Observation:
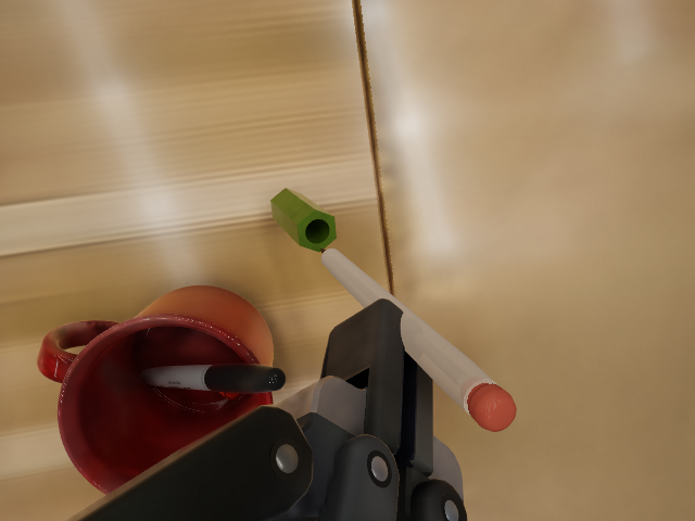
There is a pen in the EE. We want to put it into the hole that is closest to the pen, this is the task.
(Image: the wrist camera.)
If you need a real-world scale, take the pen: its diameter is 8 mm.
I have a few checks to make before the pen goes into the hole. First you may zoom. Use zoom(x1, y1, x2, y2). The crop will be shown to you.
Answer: zoom(270, 200, 380, 310)
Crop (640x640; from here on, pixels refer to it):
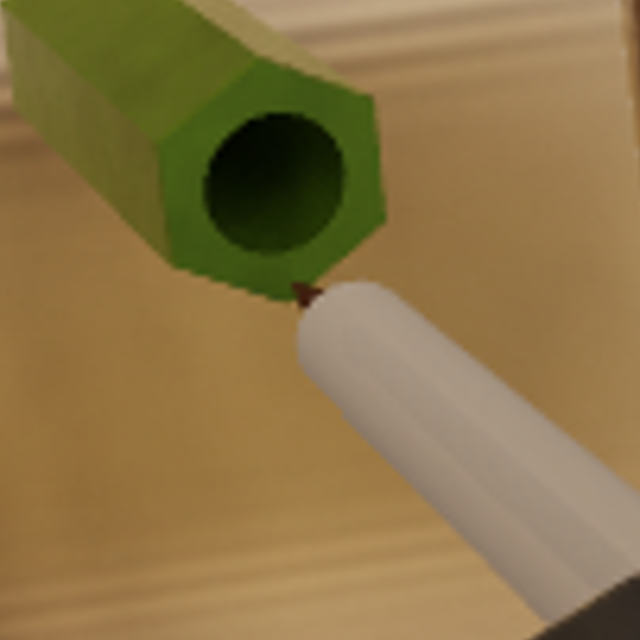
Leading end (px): (296, 286)
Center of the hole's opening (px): (275, 184)
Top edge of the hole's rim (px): (273, 112)
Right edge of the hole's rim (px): (345, 175)
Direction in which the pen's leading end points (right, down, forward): [-0.29, -0.25, 0.92]
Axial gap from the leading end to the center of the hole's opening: 2.6 mm
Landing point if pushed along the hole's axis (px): (284, 274)
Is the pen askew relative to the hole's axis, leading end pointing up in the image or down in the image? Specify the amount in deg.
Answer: Down, 6°
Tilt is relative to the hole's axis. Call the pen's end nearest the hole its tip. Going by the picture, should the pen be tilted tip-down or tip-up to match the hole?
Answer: tip-up
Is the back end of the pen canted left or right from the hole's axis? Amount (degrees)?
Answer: Left, 5°
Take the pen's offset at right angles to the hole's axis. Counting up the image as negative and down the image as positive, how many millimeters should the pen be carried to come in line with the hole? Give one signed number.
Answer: -6.9 mm
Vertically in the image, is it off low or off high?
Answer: Low
